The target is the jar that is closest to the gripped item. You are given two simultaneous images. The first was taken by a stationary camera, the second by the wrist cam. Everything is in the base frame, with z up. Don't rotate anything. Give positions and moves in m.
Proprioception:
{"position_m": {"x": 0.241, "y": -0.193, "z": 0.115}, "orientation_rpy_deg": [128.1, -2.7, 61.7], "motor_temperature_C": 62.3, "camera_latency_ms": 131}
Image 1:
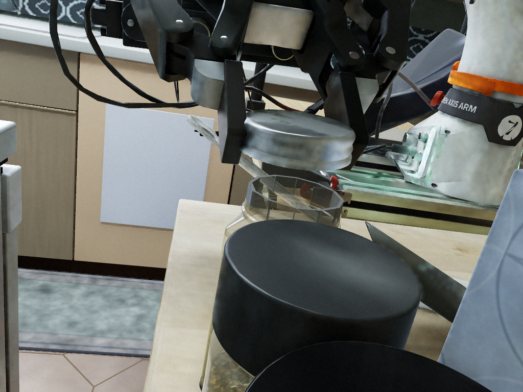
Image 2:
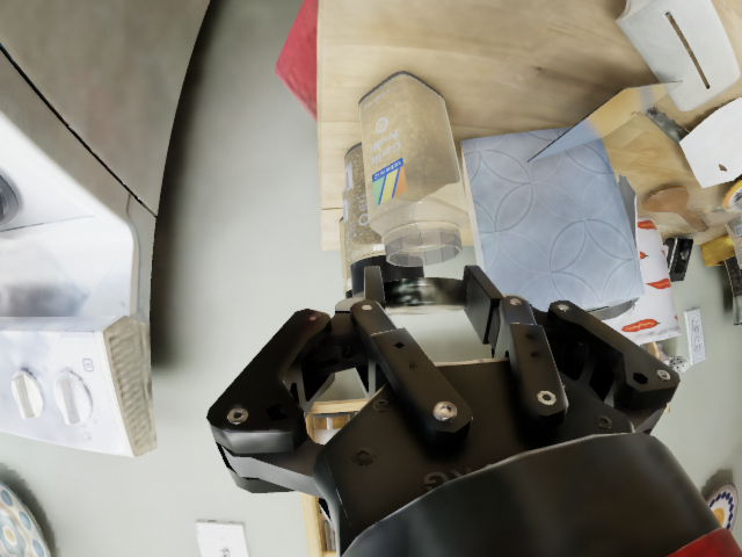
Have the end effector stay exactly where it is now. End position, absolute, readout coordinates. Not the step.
{"x": 0.241, "y": -0.193, "z": 0.115}
